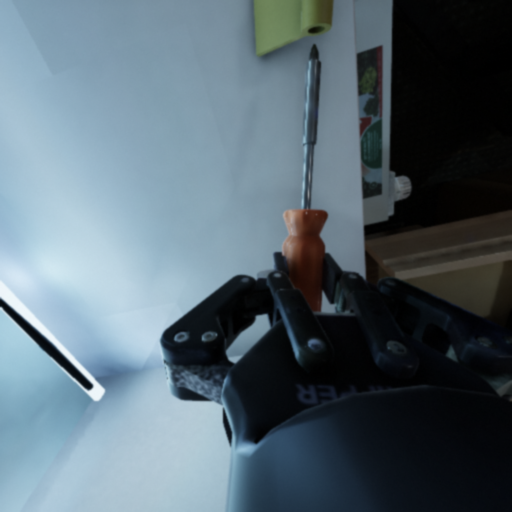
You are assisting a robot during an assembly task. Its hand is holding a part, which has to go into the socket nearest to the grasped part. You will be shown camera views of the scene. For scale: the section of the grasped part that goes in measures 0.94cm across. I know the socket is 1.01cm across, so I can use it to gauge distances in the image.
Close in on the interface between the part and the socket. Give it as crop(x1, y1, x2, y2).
crop(260, 10, 380, 130)
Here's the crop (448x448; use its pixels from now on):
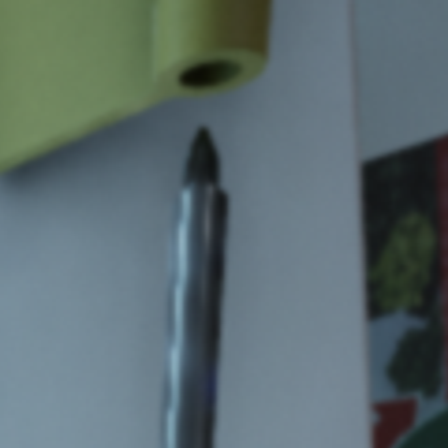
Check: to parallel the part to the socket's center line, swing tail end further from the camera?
Yes
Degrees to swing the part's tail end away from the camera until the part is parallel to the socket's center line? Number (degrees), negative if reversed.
+19
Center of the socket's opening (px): (209,74)
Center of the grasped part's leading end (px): (203,127)
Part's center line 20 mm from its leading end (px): (196,260)
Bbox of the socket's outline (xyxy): [178, 60, 241, 87]
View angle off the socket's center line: 73 degrees
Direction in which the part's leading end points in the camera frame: [0.02, -0.99, -0.16]
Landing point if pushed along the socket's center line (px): (205,76)
